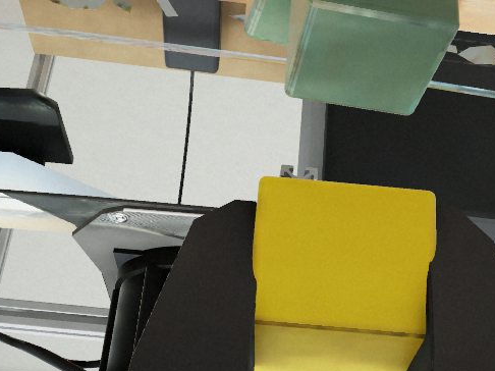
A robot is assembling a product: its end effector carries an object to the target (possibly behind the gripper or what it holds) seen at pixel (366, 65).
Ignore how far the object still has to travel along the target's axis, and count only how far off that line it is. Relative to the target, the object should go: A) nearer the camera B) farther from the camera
A
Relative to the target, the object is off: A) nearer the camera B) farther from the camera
B
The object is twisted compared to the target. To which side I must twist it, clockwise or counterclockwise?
Clockwise
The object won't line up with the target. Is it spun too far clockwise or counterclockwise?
It's spun 6° too far counterclockwise.
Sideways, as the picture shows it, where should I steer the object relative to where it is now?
Further right
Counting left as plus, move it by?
-4.2 mm
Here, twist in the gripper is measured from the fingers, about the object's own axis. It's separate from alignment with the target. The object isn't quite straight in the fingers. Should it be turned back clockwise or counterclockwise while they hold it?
It should be turned back counterclockwise, 2 degrees.
